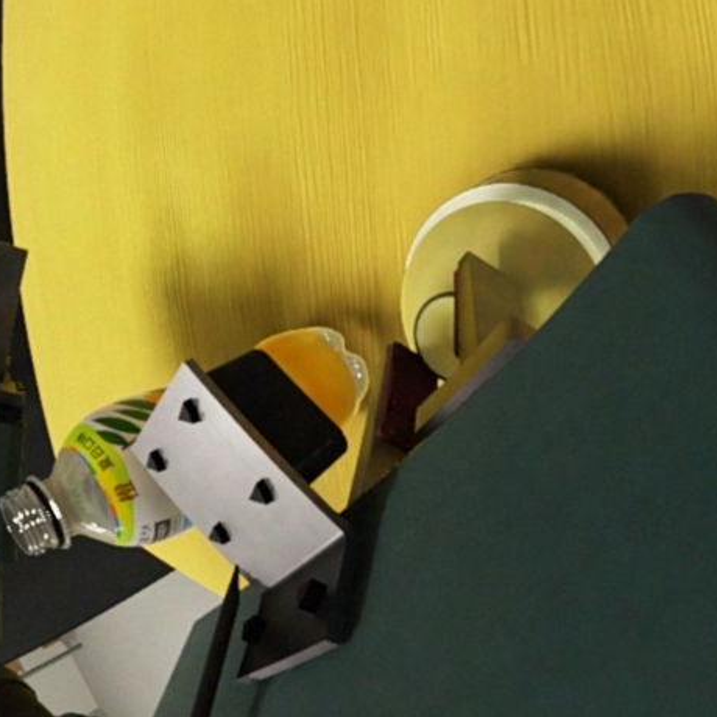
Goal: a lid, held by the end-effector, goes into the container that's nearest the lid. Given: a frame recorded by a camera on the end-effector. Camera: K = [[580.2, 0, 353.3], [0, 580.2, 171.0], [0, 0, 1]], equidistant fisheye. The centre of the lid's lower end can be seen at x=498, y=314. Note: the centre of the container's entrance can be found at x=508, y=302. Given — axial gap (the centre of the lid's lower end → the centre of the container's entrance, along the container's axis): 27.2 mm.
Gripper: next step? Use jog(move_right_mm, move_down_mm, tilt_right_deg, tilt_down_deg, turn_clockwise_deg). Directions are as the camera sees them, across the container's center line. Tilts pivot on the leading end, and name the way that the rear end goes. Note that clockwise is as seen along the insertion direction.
jog(-6.0, 4.8, 4, 3, 0)
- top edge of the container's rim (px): x=513, y=187
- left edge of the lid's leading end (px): x=403, y=295
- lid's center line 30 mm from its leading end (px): x=455, y=338
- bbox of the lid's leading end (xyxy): [403, 200, 609, 419]
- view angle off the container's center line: 25 deg
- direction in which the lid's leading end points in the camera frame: [0.62, -0.02, 0.79]
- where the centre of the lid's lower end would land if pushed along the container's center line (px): x=523, y=292
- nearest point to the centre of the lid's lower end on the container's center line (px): x=481, y=324
